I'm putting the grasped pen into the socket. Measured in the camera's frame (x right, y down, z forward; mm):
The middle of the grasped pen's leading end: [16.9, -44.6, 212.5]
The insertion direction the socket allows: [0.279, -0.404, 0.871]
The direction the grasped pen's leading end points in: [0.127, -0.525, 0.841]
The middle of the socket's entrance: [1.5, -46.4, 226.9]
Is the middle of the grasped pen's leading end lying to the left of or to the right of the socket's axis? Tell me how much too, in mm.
right, 18.6 mm
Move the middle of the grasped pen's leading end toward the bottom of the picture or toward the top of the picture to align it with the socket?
down
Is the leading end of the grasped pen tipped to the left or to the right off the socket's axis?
left
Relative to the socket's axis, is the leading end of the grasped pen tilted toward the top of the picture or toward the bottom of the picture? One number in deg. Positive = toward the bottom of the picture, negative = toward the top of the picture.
-7
